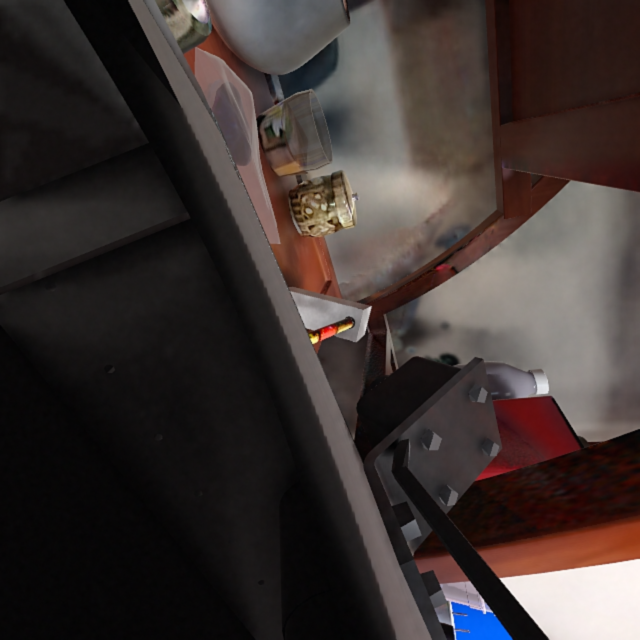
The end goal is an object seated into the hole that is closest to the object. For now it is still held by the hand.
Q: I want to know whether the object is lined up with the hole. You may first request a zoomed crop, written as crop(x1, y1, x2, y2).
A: crop(300, 280, 400, 380)
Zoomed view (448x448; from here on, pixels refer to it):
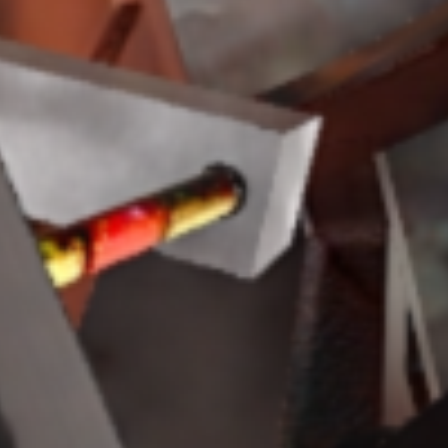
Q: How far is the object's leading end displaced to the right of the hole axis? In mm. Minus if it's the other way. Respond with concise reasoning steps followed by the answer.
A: Leading end at (222, 189), hole at (219, 191)
Gap along the axis ≈ 15.7 mm
Pushed straight in, it lands at (241, 179)
Its miss has a component of 22.5 px right
Scale that way ≈ 5.99 px/mm
Offset = 22.5 / 5.99 = 3.8 mm
Answer: 3.8
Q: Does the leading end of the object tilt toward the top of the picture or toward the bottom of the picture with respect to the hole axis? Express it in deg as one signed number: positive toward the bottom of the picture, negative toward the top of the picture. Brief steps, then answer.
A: Leading end at (222, 189)
30 mm back along its center line: (104, 238)
If it were straight, that would be at (175, 215)
The difference has a component of 28.2 px toward the bottom of the picture
At about 7.34 px/mm, that's 28.2 / 7.34 = 3.8 mm
Its back end leans asin(3.8 / 30) = 7° that way, so its leading end points toward the top of the picture
Answer: -7
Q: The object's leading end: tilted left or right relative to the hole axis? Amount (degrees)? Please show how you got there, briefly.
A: Leading end at (222, 189)
30 mm back along its center line: (104, 238)
If it were straight, that would be at (175, 215)
The difference has a component of 75.3 px left
At about 7.16 px/mm, that's 75.3 / 7.16 = 10.5 mm
Its back end leans asin(10.5 / 30) = 20° that way, so its leading end points right
Answer: Right, 20 degrees
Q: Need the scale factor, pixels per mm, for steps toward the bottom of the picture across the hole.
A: 6.0
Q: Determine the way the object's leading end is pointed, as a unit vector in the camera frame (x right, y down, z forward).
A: [0.61, -0.21, 0.76]
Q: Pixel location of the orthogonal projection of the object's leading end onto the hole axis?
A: (198, 202)
